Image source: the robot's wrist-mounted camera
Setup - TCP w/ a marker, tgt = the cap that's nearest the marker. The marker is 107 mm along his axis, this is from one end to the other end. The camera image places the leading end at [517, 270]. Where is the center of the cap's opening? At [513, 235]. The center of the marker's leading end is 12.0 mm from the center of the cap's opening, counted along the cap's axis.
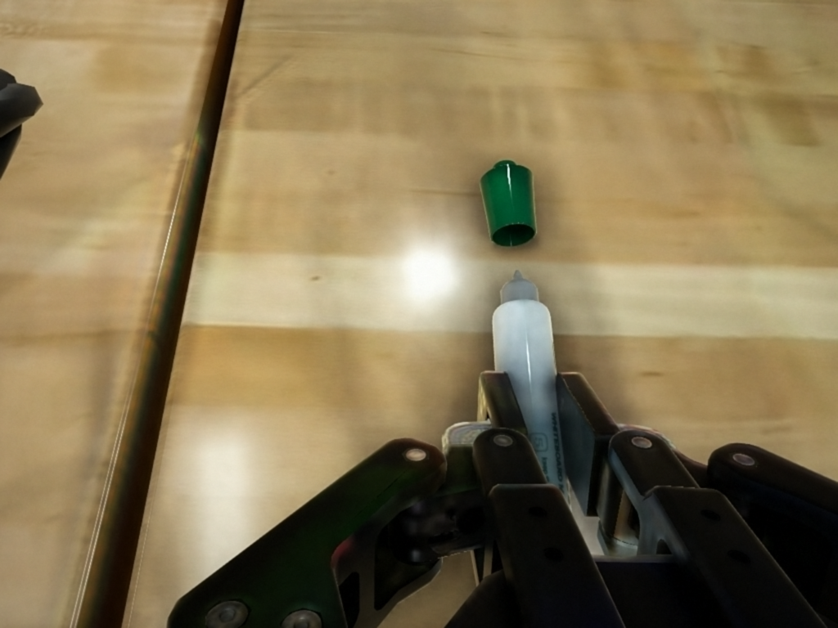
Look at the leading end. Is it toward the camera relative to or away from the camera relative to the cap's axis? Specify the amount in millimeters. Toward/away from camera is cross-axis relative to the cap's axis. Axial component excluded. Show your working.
Leading end at [517, 270], cap at [513, 235]
Gap along the axis ≈ 12.0 mm
Pushed straight in, it lands at [513, 238]
Its miss has a component of 3.4 px away from the camera
Scale that way ≈ 1.54 px/mm
Offset = 3.4 / 1.54 = 2.2 mm
Answer: Away, 2.2 mm
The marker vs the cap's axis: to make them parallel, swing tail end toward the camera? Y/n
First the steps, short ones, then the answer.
Leading end at [517, 270]
50 mm back along its center line: [529, 420]
If it were straight, that would be at [537, 424]
The difference has a component of 3.8 px toward the camera
At about 0.77 px/mm, that's 3.8 / 0.77 = 4.9 mm
Its tail end leans asin(4.9 / 50) = 6° that way, so its leading end points away from the camera
Answer: No
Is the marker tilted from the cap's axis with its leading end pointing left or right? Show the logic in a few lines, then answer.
Leading end at [517, 270]
50 mm back along its center line: [529, 420]
If it were straight, that would be at [537, 424]
The difference has a component of 7.0 px left
At about 3.57 px/mm, that's 7.0 / 3.57 = 2.0 mm
Its tail end leans asin(2.0 / 50) = 2° that way, so its leading end points right
Answer: Right
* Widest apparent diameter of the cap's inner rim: 42 px
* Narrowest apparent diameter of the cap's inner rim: 21 px
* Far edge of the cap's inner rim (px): [514, 245]
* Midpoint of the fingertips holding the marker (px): [527, 402]
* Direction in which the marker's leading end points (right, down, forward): [0.01, -0.88, 0.48]
